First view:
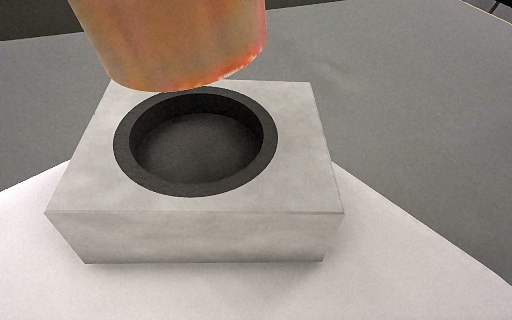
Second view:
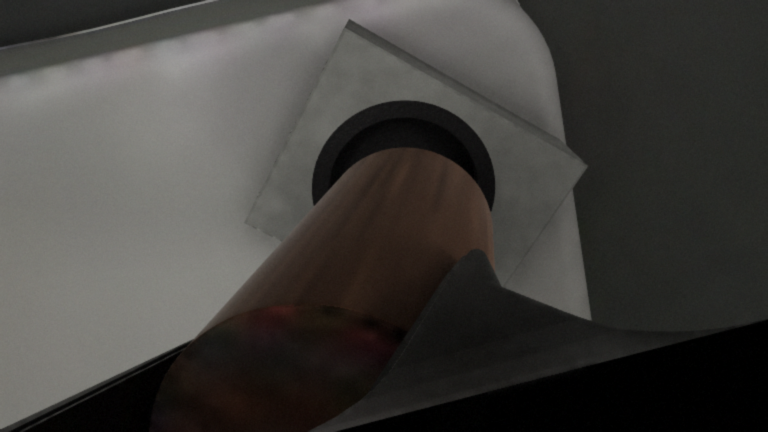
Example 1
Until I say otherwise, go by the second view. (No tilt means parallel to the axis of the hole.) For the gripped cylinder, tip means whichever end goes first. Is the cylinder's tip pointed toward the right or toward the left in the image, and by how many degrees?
Toward the right, 8°
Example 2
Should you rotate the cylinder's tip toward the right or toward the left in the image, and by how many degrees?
Toward the left, 8°
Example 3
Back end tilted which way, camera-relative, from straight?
Toward the camera.
